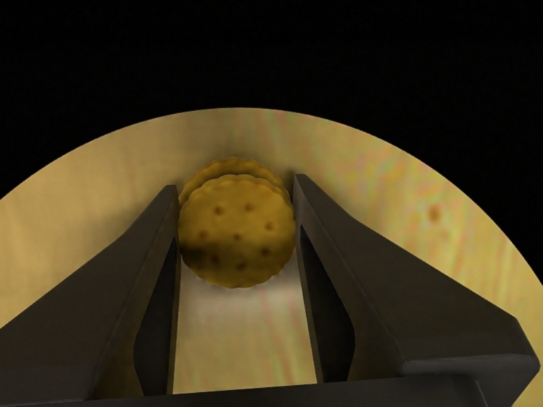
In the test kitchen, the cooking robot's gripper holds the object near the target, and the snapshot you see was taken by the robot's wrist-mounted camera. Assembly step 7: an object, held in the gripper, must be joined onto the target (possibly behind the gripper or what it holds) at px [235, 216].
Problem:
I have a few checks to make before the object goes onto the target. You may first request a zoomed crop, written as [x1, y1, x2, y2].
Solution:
[120, 140, 320, 340]
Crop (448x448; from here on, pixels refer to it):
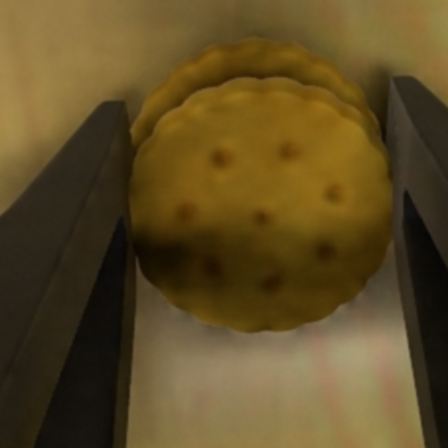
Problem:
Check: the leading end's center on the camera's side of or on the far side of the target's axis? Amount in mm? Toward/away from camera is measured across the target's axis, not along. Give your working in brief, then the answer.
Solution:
Leading end at (262, 199), target at (257, 171)
Gap along the axis ≈ 3.7 mm
Pushed straight on, it lands at (261, 190)
Its miss has a component of 18.9 px away from the camera
Scale that way ≈ 7.17 px/mm
Offset = 18.9 / 7.17 = 2.6 mm
Final answer: 2.6 mm to the far side
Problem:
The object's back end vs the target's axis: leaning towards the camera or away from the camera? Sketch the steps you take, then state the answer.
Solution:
If it were straight, the object would be seen about 19° from end-on
It's seen about 25° from end-on
Its back end leans 25 - 19 = 6° away from the camera, so its leading end points towards the camera
Final answer: Away
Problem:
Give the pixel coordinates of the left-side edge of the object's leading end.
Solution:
(128, 214)
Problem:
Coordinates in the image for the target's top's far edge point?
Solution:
(271, 290)
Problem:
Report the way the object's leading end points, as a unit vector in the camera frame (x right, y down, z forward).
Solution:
[-0.12, -0.37, 0.92]
